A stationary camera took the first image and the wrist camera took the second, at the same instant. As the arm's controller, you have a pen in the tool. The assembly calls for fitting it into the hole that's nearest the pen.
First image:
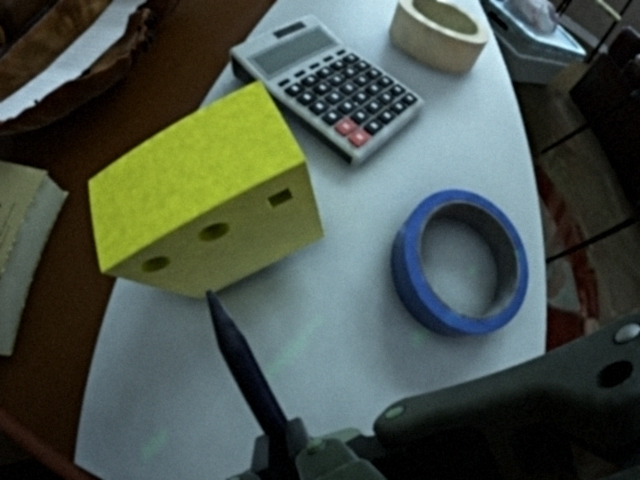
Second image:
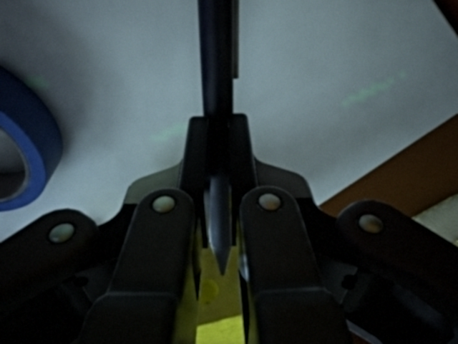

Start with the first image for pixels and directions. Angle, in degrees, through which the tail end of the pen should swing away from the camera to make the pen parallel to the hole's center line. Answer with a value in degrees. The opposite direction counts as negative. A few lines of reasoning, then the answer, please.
If it were straight, the pen would be seen about 74° from end-on
It's seen about 87° from end-on
Its tail end leans 87 - 74 = 13° away from the camera, so its leading end points toward the camera
Answer: -13

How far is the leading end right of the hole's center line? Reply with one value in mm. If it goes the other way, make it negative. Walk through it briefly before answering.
Leading end at (208, 290), hole at (214, 232)
Gap along the axis ≈ 19.3 mm
Pushed straight in, it lands at (190, 240)
Its miss has a component of 24.9 px left
Scale that way ≈ 2.79 px/mm
Offset = 24.9 / 2.79 = 8.9 mm
Answer: -8.9

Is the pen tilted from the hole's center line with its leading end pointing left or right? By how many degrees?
1 degree left
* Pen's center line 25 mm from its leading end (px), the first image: (239, 359)
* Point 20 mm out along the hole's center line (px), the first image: (233, 283)
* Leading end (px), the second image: (222, 273)
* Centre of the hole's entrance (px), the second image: (205, 290)
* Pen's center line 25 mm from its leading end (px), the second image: (221, 229)
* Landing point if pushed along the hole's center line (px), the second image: (223, 293)

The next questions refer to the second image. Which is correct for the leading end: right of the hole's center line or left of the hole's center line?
Right

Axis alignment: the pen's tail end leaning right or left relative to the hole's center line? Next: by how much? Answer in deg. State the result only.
1 degree right
